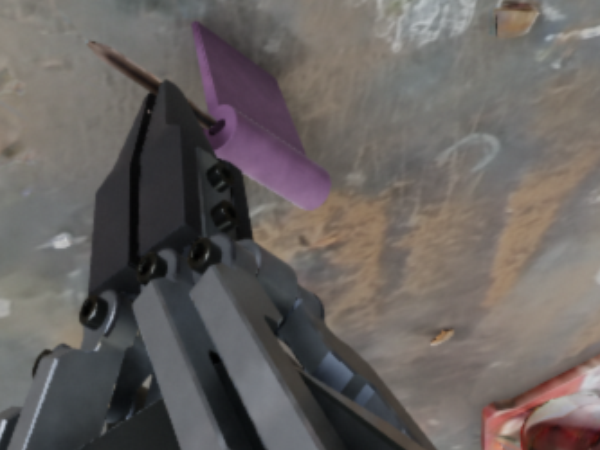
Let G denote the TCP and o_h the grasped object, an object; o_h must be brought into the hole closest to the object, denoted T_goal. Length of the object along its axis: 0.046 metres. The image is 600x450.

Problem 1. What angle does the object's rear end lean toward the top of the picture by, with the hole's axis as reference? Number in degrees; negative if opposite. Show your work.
Leading end at (212, 124)
30 mm back along its center line: (133, 72)
If it were straight, that would be at (135, 75)
The difference has a component of 1.9 px toward the top of the picture
At about 3.77 px/mm, that's 1.9 / 3.77 = 0.5 mm
Its rear end leans asin(0.5 / 30) = 1° that way, so its leading end points toward the bottom of the picture
So: 1
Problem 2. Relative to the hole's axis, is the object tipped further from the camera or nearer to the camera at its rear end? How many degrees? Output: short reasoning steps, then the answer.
Leading end at (212, 124)
30 mm back along its center line: (133, 72)
If it were straight, that would be at (135, 75)
The difference has a component of 3.6 px further from the camera
At about 1.81 px/mm, that's 3.6 / 1.81 = 2.0 mm
Its rear end leans asin(2.0 / 30) = 4° that way, so its leading end points nearer to the camera
So: Further, 4°
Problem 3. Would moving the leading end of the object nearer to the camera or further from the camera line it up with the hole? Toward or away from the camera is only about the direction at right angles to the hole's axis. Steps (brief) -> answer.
Leading end at (212, 124), hole at (217, 127)
Gap along the axis ≈ 0.2 mm
Pushed straight in, it lands at (212, 124)
Its miss has a component of 5.2 px further from the camera
Scale that way ≈ 2.17 px/mm
Offset = 5.2 / 2.17 = 2.4 mm
So: Nearer
